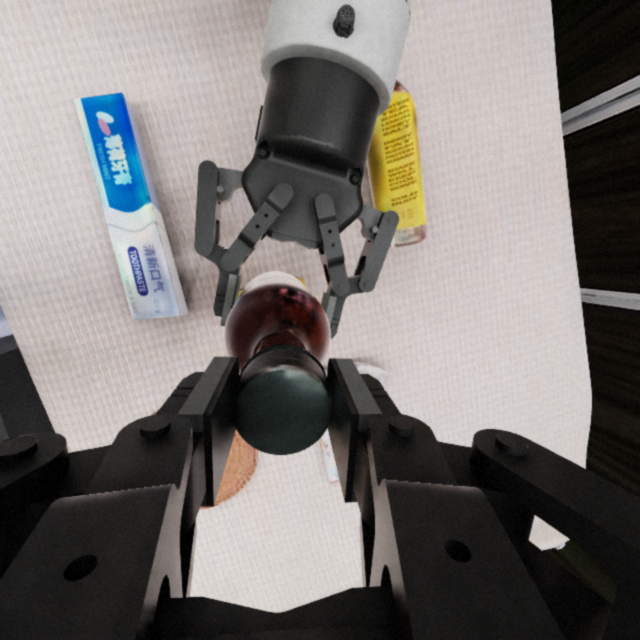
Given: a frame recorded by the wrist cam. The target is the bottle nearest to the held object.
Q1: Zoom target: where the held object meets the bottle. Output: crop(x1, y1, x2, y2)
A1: crop(230, 280, 390, 440)
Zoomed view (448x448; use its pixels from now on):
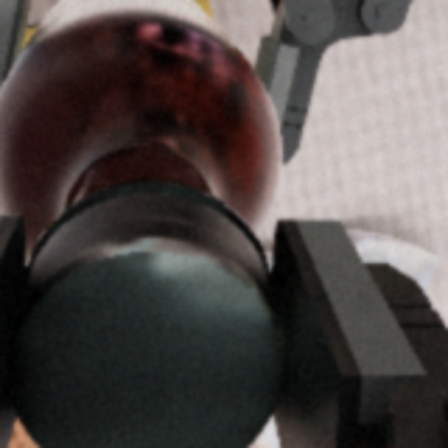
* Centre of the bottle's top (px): (143, 244)
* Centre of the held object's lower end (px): (149, 296)
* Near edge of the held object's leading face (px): (141, 179)
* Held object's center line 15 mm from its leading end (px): (148, 363)
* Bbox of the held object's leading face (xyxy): [23, 180, 271, 404]
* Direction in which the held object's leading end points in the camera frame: [-0.10, -0.28, 0.96]
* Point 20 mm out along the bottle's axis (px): (145, 292)
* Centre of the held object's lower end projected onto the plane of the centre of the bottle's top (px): (144, 221)
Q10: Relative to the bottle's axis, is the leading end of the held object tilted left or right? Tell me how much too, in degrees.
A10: Right, 2°
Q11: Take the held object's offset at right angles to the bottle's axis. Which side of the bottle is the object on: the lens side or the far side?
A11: the lens side
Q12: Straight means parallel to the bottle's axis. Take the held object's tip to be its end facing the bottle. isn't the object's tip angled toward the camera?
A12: yes
